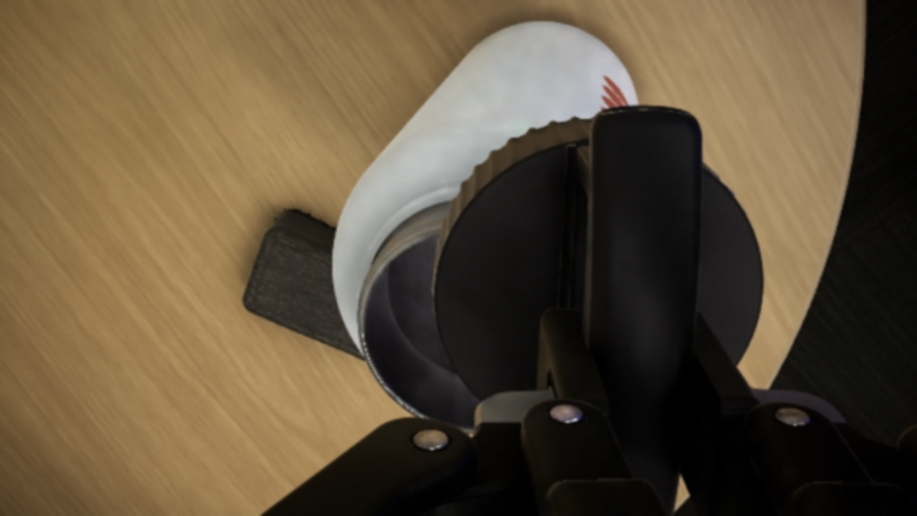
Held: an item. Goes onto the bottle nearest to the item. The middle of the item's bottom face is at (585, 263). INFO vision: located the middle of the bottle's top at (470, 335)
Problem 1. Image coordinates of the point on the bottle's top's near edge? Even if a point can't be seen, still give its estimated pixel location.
(491, 227)

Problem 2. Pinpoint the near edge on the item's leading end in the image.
(619, 117)

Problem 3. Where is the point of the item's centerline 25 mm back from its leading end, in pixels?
(601, 308)

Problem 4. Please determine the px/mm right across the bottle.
4.1

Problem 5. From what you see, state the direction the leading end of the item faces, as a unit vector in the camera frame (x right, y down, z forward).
[0.00, -0.35, 0.93]

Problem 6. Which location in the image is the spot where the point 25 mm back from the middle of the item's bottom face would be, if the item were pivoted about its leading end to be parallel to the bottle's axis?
(581, 309)

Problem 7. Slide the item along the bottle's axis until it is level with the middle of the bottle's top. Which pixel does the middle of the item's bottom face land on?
(586, 254)

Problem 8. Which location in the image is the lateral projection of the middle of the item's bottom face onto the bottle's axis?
(466, 346)

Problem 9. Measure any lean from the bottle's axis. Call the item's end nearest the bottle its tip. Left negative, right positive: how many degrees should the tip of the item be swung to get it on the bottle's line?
9°

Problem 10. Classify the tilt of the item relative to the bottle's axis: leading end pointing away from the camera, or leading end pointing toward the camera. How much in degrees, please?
Away, 3°

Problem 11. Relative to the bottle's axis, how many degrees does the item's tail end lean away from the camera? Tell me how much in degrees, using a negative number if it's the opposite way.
-3

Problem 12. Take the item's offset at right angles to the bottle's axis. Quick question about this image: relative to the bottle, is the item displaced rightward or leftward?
It's displaced rightward.

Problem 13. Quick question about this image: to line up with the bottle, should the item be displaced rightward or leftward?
It should be displaced leftward.

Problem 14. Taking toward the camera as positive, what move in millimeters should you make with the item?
-27.5 mm

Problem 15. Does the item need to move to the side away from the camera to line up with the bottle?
Yes
